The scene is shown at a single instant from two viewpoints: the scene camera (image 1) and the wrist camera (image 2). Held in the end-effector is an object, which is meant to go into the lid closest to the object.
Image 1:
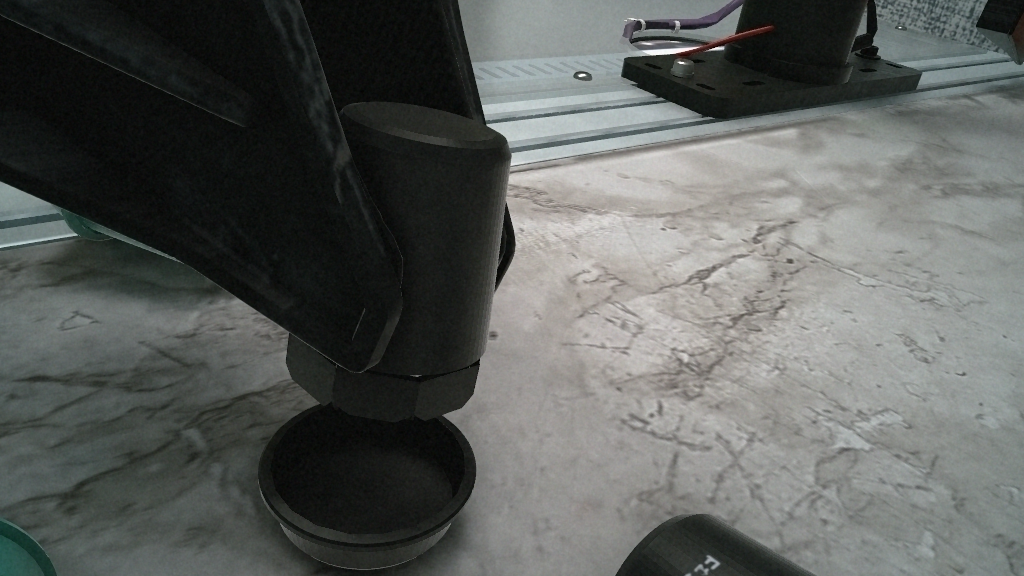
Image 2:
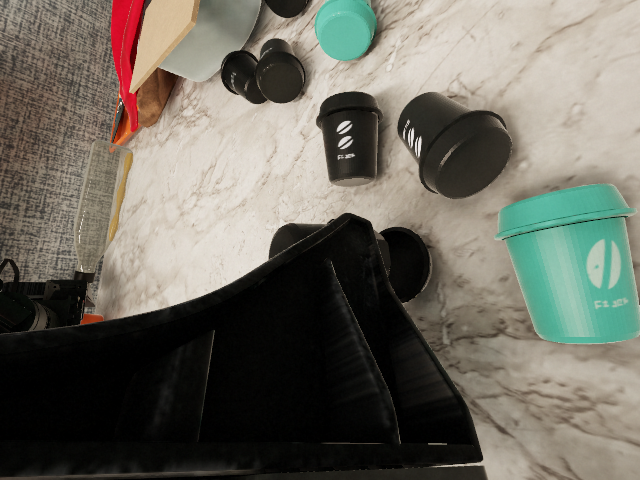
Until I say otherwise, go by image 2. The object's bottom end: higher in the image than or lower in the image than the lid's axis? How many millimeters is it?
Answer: lower, 1.1 mm

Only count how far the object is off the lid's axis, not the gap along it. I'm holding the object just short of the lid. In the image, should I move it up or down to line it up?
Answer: up

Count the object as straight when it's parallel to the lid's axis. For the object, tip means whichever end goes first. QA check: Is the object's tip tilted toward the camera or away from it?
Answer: The tip is tilted 8° toward the camera.

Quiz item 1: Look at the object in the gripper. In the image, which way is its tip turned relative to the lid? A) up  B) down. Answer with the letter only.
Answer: A

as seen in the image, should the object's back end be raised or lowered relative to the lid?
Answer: it should be raised.

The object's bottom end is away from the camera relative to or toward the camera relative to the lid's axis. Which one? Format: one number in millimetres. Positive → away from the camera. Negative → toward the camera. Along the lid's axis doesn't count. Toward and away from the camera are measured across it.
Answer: 1.9

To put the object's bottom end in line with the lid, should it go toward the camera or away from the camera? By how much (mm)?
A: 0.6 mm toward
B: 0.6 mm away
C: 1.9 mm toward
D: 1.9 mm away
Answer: C
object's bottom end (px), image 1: [384, 370]
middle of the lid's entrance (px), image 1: [370, 460]
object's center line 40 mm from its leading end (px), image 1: [426, 127]
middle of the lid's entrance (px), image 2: [392, 264]
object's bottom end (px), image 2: [364, 262]
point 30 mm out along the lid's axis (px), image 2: [350, 256]
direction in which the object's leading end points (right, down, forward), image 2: [0.81, 0.08, 0.58]
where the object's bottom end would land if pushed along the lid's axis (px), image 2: [388, 266]
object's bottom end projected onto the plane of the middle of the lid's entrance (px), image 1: [379, 454]
